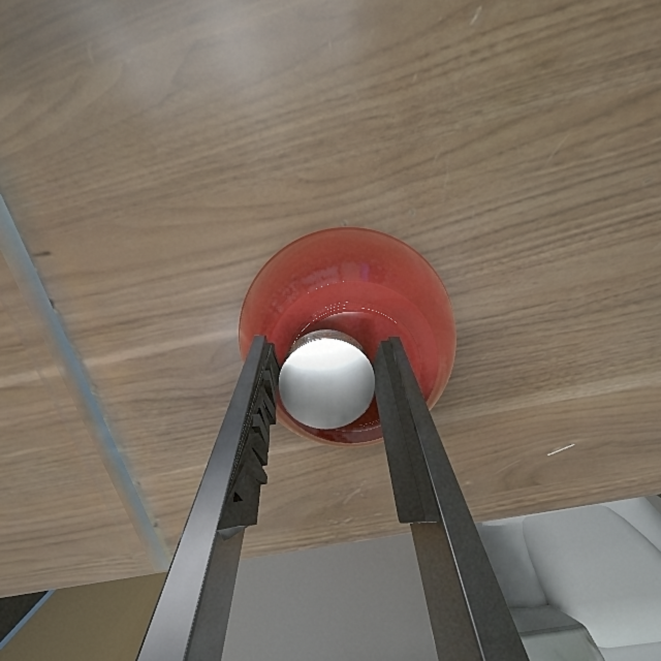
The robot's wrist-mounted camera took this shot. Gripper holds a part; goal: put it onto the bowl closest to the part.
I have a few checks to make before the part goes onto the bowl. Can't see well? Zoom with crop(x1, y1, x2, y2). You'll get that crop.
crop(140, 230, 450, 540)
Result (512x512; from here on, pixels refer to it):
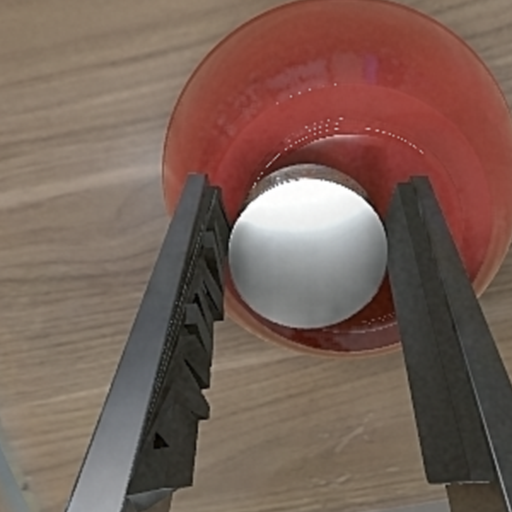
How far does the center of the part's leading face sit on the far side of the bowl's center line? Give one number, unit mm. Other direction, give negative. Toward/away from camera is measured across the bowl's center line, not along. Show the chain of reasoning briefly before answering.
Leading end at (307, 235), bowl at (349, 231)
Gap along the axis ≈ 11.4 mm
Pushed straight on, it lands at (308, 219)
Its miss has a component of 14.8 px toward the camera
Scale that way ≈ 3.18 px/mm
Offset = 14.8 / 3.18 = 4.7 mm
Final answer: -4.7
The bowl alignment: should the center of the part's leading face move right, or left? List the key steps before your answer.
Leading end at (307, 235), bowl at (349, 231)
Gap along the axis ≈ 11.4 mm
Pushed straight on, it lands at (308, 219)
Its miss has a component of 39.6 px left
Scale that way ≈ 3.37 px/mm
Offset = 39.6 / 3.37 = 11.8 mm
Final answer: right
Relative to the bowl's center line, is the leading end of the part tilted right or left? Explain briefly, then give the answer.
Leading end at (307, 235)
10 mm back along its center line: (308, 251)
If it were straight, that would be at (306, 251)
The difference has a component of 2.6 px right
At about 4.23 px/mm, that's 2.6 / 4.23 = 0.6 mm
Its back end leans asin(0.6 / 10) = 3° that way, so its leading end points left
Final answer: left
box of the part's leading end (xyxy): [234, 164, 379, 300]
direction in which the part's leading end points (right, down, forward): [-0.05, -0.20, 0.98]
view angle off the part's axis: 23°
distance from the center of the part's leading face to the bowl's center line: 12.7 mm
